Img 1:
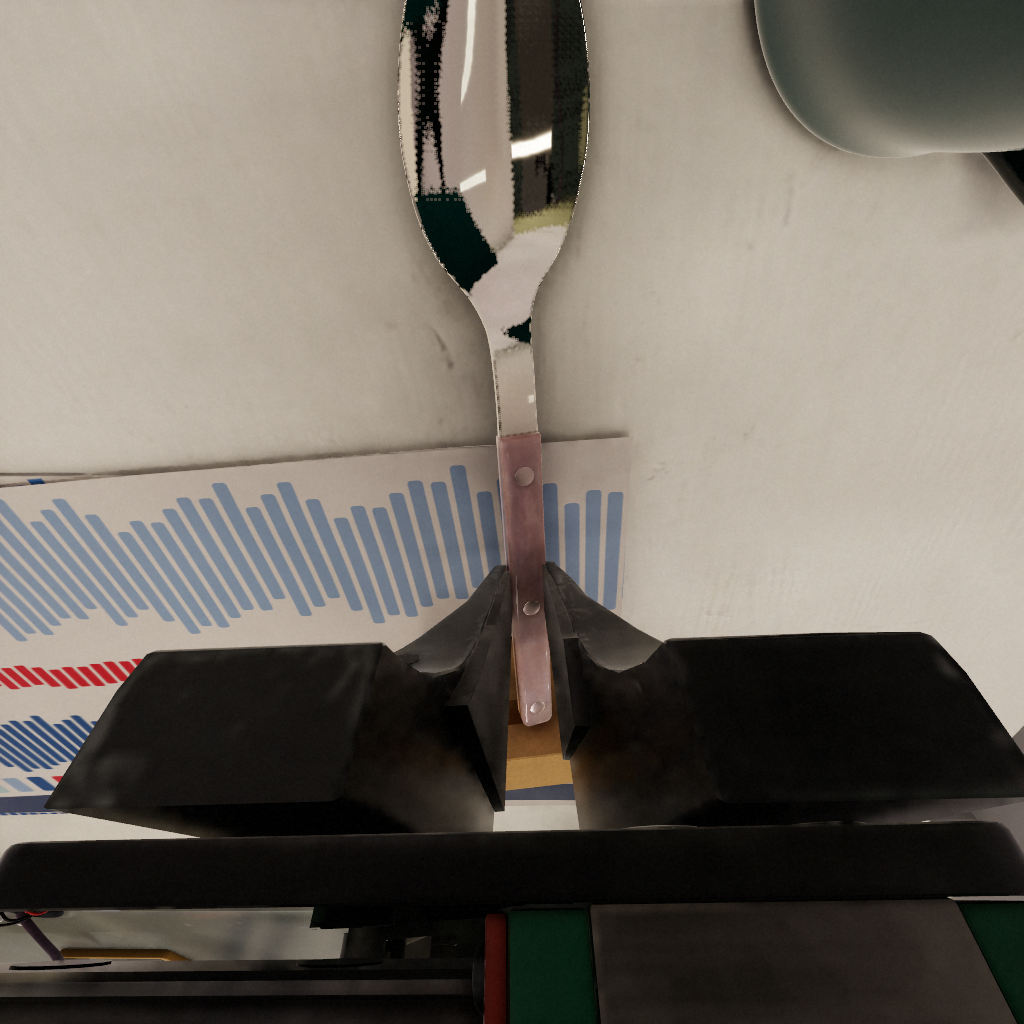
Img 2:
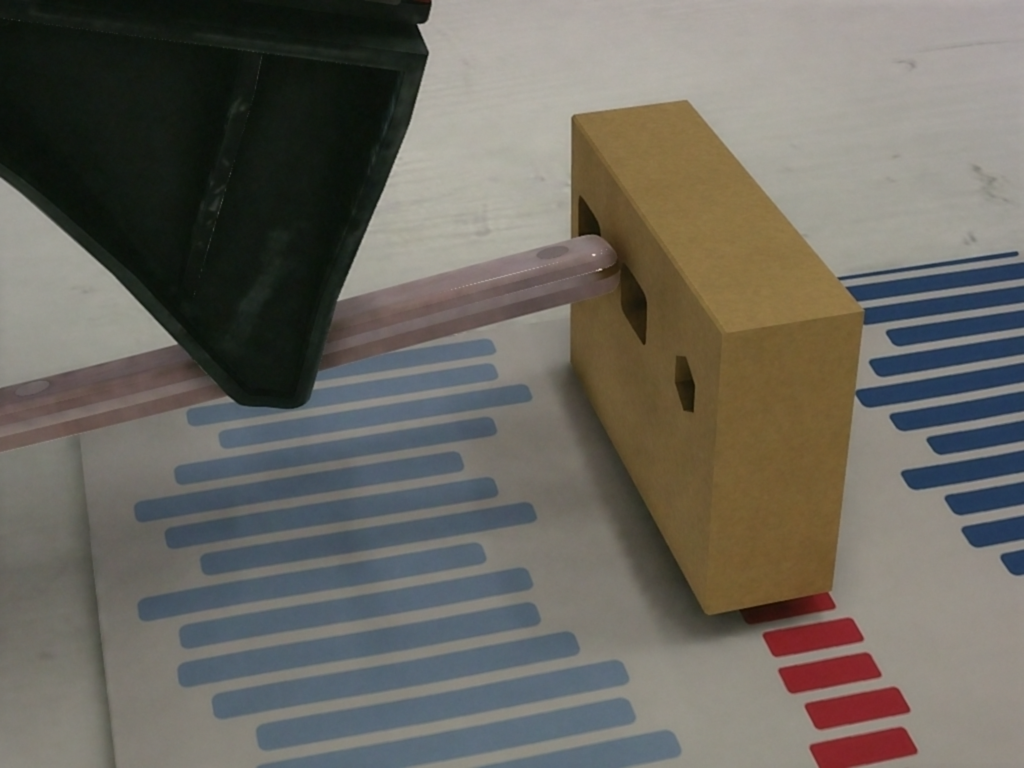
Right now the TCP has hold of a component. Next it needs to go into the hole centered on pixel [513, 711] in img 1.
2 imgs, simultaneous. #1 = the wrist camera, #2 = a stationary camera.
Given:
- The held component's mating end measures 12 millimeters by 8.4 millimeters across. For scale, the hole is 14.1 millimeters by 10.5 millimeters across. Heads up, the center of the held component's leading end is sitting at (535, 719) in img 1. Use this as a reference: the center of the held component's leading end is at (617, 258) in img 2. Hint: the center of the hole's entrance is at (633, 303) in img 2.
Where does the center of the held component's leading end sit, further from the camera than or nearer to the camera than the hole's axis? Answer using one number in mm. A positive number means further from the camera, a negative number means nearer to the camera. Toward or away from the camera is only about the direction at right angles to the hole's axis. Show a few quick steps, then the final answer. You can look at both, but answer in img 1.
Img 1: leading end at (535, 719), hole at (513, 711)
Img 2: leading end at (617, 258), hole at (633, 303)
Let g be the gap along the axis, d the offset away from img 1's camera, and s the offset to the right in img 1
s ≈ 8.2 mm
In img 1 it looks -4.1 mm out along the axis: 0.53 g + 0.85 d - 0.03 s = -4.1
In img 2 it looks 1.6 mm out along the axis: 0.96 g + 0.14 d + 0.24 s = 1.6
Solving: g = 0.3 mm, d = -4.7 mm
=> -4.7
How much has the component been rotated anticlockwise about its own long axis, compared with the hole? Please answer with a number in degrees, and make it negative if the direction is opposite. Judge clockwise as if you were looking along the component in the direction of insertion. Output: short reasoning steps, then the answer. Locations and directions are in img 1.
Across its leading end, its midline runs from (524, 722) to (546, 716)
Matched to the hole, that would run from (523, 720) to (547, 718)
So it's rolled about 13° anticlockwise
=> 13
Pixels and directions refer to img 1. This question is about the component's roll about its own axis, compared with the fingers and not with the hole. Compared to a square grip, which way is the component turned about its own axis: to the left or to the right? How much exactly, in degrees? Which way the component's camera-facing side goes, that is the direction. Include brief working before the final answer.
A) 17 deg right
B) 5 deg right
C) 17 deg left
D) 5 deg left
Across its leading end, its midline runs from (524, 722) to (546, 716)
Square in the fingers, that would run from (523, 719) to (547, 718)
So it's rolled about 17° to the right
=> A
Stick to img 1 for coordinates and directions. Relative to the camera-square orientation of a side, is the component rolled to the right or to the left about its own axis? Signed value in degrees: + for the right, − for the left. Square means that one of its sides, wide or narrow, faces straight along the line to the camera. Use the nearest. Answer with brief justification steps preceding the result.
Across its leading end, its midline runs from (524, 722) to (546, 716)
Square to the camera, that would run from (523, 719) to (547, 718)
So it's rolled about 15° to the right
=> 15
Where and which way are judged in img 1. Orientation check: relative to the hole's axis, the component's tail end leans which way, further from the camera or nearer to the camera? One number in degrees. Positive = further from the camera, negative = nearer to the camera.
8
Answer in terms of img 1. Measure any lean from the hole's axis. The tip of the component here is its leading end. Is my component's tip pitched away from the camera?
No.
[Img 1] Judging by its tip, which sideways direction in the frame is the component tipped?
Left
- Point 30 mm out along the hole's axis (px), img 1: (506, 664)
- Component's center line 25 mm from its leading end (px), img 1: (532, 671)
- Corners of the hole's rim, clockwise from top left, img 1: (495, 701), (529, 697), (532, 722), (496, 726)
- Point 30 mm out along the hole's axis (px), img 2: (465, 329)
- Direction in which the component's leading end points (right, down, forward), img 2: [0.96, -0.26, 0.09]
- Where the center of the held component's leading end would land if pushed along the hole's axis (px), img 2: (619, 258)
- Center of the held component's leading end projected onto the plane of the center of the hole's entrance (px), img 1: (535, 719)
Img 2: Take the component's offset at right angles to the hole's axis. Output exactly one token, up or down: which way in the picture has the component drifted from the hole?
up
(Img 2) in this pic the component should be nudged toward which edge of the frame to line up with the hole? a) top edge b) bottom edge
b
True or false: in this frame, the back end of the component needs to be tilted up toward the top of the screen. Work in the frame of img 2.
True
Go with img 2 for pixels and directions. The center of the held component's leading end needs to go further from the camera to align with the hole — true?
No
